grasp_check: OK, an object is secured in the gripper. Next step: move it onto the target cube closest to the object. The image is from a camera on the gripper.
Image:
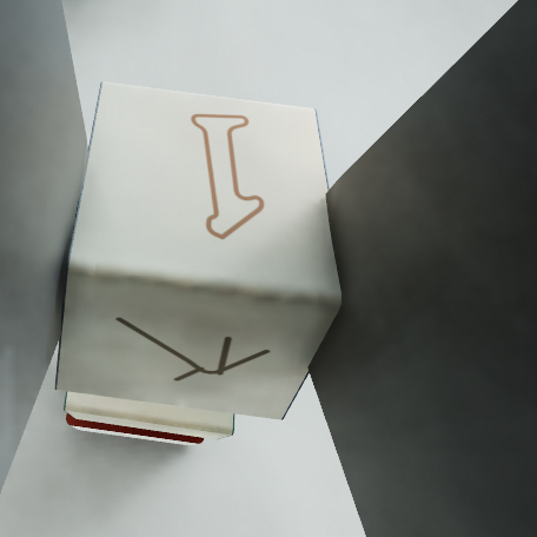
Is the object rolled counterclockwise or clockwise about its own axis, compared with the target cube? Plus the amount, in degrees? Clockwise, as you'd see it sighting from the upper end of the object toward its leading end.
1.4 deg counterclockwise

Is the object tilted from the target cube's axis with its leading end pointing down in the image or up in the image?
Down

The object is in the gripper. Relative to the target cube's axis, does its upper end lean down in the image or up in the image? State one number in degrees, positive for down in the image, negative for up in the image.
-19.5
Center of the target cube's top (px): (157, 330)

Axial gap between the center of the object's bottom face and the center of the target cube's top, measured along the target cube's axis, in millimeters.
Hard to tell when looking along the axis: roughly 24 to 39 mm. A side view would help.

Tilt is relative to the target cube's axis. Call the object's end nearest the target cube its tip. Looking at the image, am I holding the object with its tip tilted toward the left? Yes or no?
Yes

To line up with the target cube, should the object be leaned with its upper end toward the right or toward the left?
Its upper end should be leaned toward the left.
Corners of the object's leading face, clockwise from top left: (86, 207), (267, 230), (281, 423), (53, 393)
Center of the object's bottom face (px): (172, 303)
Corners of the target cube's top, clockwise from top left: (89, 238), (242, 258), (235, 436), (61, 410)
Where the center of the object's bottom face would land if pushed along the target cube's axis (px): (165, 332)
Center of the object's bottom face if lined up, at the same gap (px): (162, 300)

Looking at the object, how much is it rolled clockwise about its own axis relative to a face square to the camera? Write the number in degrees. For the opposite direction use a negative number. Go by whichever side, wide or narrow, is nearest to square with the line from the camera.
-8.7
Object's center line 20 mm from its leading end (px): (190, 223)

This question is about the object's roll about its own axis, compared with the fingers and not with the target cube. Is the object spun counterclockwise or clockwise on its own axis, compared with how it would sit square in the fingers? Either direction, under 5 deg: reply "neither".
neither
